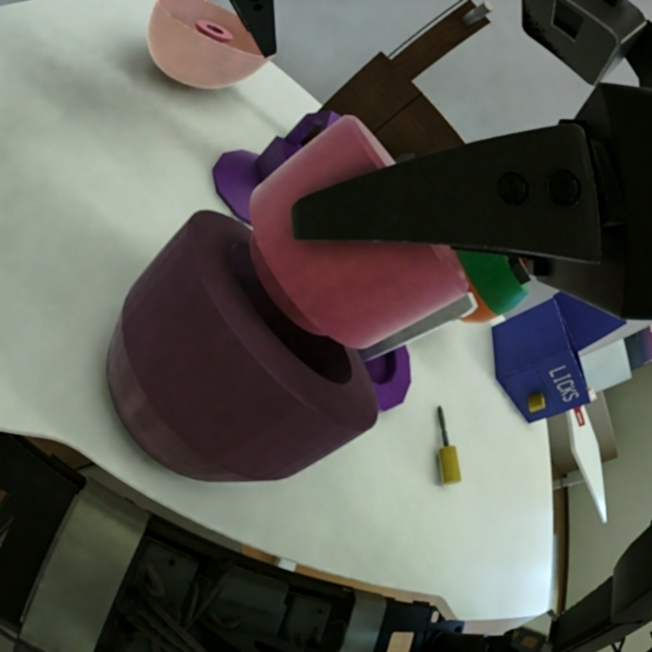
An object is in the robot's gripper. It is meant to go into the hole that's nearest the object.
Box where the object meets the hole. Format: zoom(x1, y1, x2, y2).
zoom(150, 110, 490, 450)
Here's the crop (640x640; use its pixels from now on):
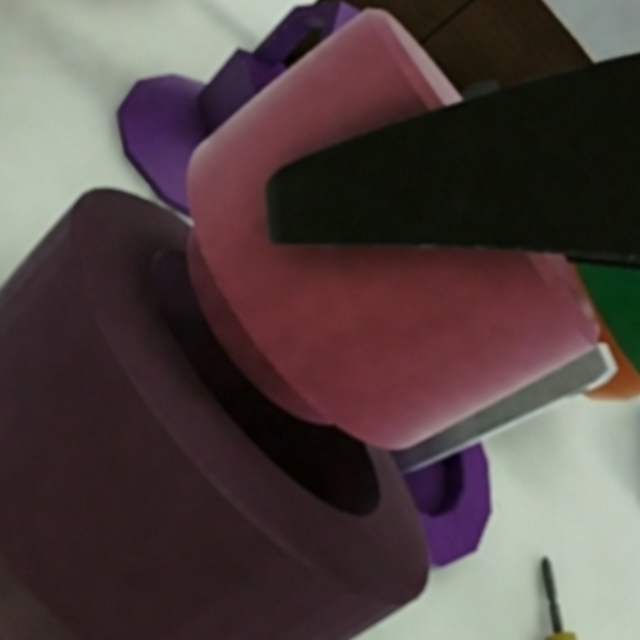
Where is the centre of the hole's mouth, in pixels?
(274, 375)
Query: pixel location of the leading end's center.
(279, 313)
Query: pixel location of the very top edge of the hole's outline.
(168, 249)
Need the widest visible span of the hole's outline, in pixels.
337
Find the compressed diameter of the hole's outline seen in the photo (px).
98
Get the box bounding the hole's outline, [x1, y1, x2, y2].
[151, 249, 380, 516]
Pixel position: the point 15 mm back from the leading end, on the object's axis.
(332, 276)
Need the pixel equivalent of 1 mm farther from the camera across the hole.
1.2
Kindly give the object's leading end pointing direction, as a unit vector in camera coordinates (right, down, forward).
[-0.77, 0.45, 0.46]
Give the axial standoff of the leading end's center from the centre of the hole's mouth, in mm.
11
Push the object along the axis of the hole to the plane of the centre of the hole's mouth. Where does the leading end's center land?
(241, 346)
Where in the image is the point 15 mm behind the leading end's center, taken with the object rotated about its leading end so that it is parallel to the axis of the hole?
(332, 269)
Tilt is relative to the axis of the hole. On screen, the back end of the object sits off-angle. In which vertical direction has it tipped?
Down
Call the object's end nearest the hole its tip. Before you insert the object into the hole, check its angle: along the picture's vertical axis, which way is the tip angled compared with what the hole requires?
Up
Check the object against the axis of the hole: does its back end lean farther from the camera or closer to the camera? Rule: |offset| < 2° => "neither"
closer
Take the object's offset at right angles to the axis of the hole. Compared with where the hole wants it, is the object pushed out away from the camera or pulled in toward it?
Pulled in
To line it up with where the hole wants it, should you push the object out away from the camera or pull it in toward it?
Push out
